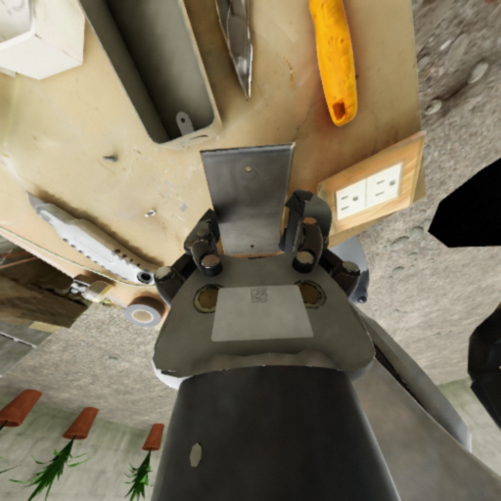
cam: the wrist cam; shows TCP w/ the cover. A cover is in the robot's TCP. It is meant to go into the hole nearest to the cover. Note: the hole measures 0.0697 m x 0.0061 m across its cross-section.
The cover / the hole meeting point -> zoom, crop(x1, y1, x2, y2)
crop(160, 90, 370, 300)
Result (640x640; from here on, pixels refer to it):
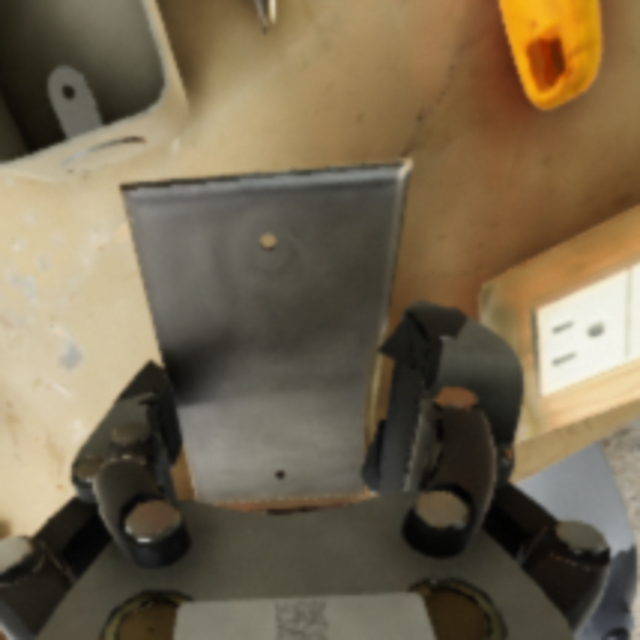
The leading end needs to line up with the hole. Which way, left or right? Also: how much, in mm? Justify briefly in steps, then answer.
Leading end at x=280, y=498, hole at x=288, y=514
Gap along the axis ≈ 3.8 mm
Pushed straight in, it lands at x=280, y=505
Its miss has a component of 6.9 px left
Scale that way ≈ 2.5 px/mm
Offset = 6.9 / 2.5 = 2.8 mm
Final answer: 2.8 mm right
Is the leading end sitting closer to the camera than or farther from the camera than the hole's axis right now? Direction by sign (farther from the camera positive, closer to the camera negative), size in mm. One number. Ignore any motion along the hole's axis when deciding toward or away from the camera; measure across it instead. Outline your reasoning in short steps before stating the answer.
Leading end at x=280, y=498, hole at x=288, y=514
Gap along the axis ≈ 3.8 mm
Pushed straight in, it lands at x=280, y=505
Its miss has a component of 10.2 px farther from the camera
Scale that way ≈ 1.89 px/mm
Offset = 10.2 / 1.89 = 5.4 mm
Final answer: 5.4
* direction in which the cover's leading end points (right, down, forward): [0.03, 0.69, 0.72]
